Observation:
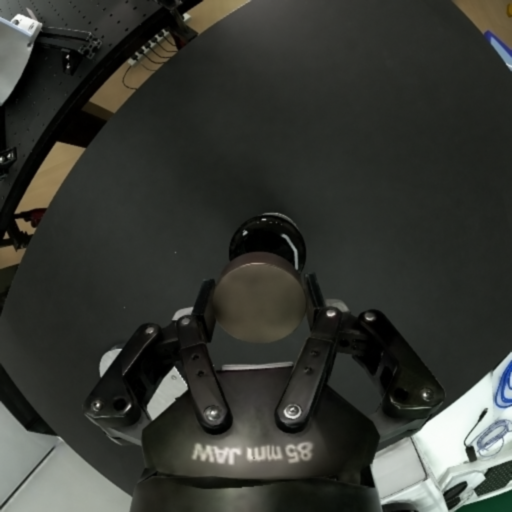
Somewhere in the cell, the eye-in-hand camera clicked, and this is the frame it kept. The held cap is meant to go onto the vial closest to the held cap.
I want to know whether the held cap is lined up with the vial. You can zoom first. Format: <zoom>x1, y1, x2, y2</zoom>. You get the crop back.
<zoom>170, 140, 370, 340</zoom>
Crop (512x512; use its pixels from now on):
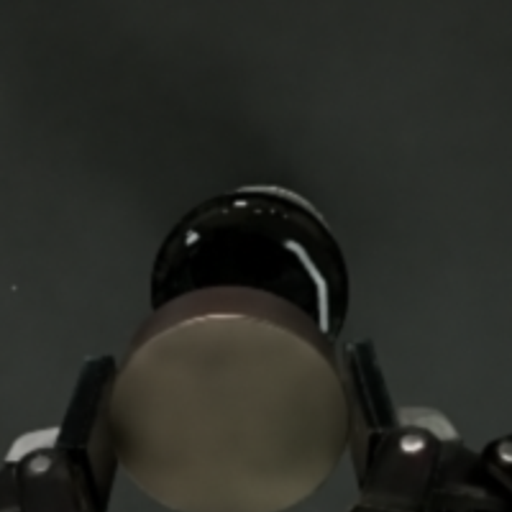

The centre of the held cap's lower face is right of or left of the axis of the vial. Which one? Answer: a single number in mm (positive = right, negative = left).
-0.9

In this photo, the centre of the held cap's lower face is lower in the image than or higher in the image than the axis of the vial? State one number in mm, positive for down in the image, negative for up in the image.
14.3

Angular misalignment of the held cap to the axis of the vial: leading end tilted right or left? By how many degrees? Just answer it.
Left, 4.4°

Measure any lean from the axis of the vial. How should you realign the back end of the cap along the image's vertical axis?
Tilt it up
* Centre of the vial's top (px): (242, 310)
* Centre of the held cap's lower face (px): (229, 389)
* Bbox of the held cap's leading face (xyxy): [120, 285, 340, 477]
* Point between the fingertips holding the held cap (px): (229, 371)
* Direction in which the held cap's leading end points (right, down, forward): [0.03, -0.37, 0.93]

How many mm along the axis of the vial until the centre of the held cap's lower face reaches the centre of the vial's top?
Can't tell exactly from nearly end-on: probably 18 to 37 mm. A side view would settle it.
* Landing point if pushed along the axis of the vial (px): (238, 360)
